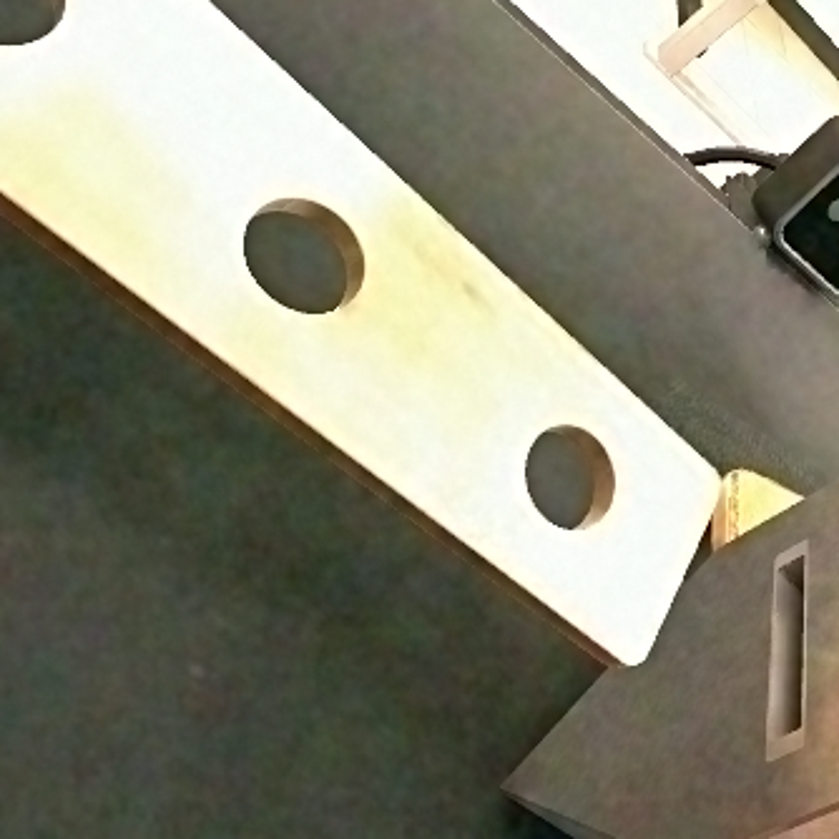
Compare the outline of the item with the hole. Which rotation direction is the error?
Clockwise

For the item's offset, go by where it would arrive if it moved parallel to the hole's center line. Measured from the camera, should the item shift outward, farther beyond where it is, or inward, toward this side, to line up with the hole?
Inward

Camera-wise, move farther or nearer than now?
Nearer

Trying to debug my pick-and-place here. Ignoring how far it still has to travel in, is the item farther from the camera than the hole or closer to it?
Farther

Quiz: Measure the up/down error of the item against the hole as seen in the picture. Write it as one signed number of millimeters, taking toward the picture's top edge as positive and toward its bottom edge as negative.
-3 mm
